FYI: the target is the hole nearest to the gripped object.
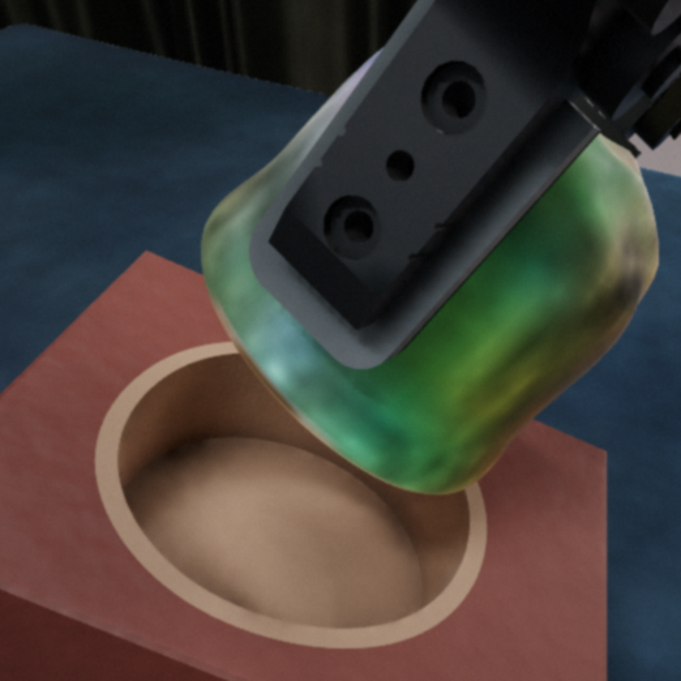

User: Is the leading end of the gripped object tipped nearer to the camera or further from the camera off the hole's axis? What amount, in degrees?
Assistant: nearer, 9°
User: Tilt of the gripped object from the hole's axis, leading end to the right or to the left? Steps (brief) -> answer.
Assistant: Leading end at (346, 351)
50 mm back along its center line: (583, 118)
If it were straight, that would be at (469, 46)
The difference has a component of 137.2 px to the right
At about 7.52 px/mm, that's 137.2 / 7.52 = 18.2 mm
Its back end leans asin(18.2 / 50) = 21° that way, so its leading end points to the left
Final answer: left
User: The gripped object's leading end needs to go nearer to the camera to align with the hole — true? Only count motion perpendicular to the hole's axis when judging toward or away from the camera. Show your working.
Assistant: Leading end at (346, 351), hole at (305, 472)
Gap along the axis ≈ 22.2 mm
Pushed straight in, it lands at (309, 445)
Its miss has a component of 26.1 px further from the camera
Scale that way ≈ 3.67 px/mm
Offset = 26.1 / 3.67 = 7.1 mm
Final answer: yes
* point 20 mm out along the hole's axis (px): (339, 388)
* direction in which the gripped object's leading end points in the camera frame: [-0.67, 0.58, 0.46]
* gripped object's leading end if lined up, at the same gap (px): (343, 377)
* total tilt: 23°
